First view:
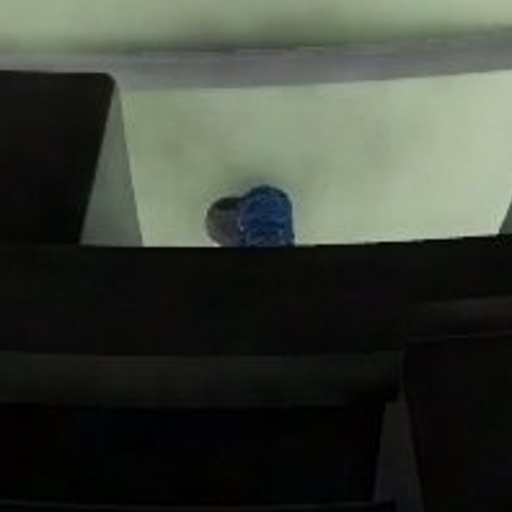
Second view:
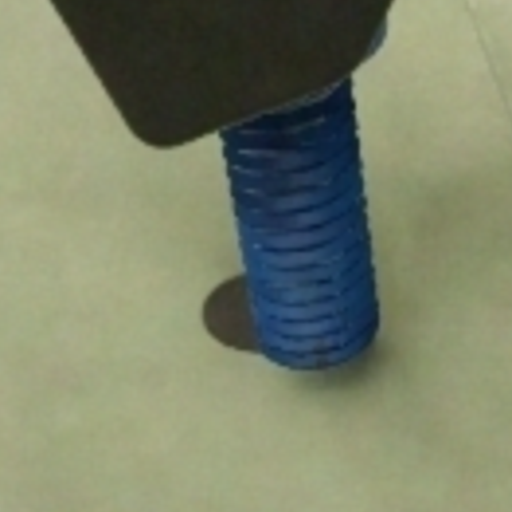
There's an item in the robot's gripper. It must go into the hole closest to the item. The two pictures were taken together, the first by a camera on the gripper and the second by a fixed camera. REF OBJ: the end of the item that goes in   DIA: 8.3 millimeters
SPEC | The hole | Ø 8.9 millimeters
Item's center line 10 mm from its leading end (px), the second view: [298, 202]
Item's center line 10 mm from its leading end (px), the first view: [266, 240]
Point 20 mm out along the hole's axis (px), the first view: [244, 283]
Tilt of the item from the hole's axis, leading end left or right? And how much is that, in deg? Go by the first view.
5.5° right
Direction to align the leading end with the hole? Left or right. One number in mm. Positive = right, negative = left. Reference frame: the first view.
-5.2
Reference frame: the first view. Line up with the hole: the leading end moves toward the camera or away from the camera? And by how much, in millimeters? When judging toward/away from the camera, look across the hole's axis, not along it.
2.5 mm away
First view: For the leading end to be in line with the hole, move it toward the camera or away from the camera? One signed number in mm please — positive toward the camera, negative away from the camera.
-2.5
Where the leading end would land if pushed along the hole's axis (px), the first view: [263, 202]
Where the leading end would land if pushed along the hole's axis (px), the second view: [319, 350]
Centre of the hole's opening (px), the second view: [267, 308]
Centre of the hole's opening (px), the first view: [233, 222]
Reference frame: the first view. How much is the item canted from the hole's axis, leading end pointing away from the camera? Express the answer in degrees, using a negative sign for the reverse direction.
-4.9
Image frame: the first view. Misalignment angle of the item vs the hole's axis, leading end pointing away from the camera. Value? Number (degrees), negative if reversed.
-4.9
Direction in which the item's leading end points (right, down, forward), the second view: [0.11, 0.81, 0.57]
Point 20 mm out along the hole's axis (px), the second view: [251, 47]
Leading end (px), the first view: [264, 206]
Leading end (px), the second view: [318, 332]
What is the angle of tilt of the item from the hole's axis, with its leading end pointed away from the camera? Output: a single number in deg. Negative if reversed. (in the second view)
-4.5
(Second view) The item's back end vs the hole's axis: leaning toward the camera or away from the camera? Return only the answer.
Away
